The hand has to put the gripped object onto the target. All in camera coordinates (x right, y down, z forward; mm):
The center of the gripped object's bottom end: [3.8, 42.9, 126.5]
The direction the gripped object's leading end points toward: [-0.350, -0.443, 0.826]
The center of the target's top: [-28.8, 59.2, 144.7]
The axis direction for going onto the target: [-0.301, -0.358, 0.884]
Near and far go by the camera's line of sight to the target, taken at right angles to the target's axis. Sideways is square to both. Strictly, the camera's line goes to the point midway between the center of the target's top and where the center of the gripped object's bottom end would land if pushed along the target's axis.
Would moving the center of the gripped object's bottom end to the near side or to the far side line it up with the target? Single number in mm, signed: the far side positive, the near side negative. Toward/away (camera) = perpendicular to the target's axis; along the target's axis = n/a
15.8
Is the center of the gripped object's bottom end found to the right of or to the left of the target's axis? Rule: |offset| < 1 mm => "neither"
Right
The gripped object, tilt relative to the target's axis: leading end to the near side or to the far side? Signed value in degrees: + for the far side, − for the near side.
-6
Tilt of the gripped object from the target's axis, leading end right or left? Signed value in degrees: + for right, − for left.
-2
